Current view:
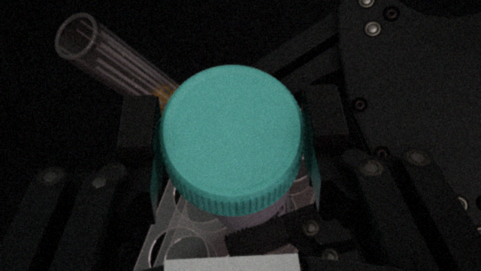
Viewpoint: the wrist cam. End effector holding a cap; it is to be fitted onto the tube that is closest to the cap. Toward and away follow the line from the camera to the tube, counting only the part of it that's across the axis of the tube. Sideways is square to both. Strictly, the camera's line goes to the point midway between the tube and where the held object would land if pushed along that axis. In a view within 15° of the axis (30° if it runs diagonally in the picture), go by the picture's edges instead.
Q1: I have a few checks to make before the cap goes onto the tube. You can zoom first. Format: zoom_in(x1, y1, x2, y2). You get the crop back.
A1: zoom_in(120, 0, 350, 230)
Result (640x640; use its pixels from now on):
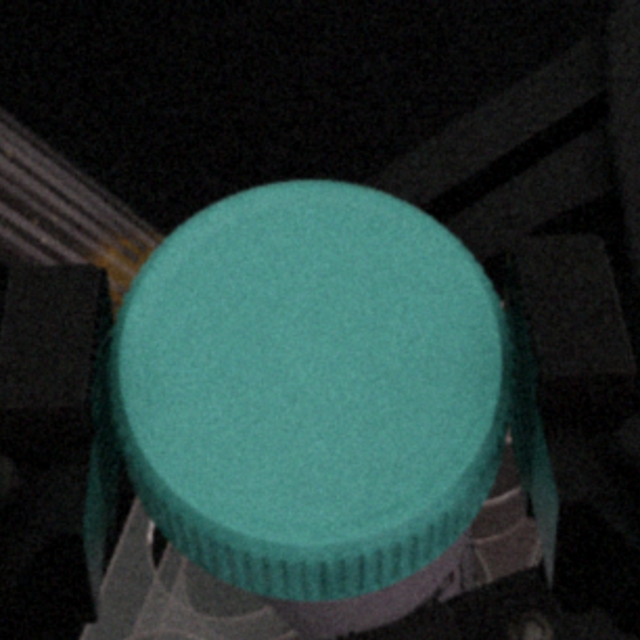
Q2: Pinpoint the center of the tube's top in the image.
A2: (329, 462)
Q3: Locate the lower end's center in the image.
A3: (312, 410)
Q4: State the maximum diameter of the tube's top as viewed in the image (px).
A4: 282 px
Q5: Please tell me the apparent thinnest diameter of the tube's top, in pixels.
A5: 271 px
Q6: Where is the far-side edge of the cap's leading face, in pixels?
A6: (249, 243)
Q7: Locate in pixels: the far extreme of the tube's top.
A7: (282, 337)
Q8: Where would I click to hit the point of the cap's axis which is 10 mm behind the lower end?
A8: (311, 373)
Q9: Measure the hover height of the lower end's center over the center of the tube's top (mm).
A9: 18.7 mm
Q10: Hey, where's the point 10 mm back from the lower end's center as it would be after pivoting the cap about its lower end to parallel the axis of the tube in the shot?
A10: (300, 376)
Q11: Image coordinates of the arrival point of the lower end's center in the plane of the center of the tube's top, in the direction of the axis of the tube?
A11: (332, 461)
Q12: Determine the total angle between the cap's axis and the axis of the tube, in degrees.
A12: 5 degrees
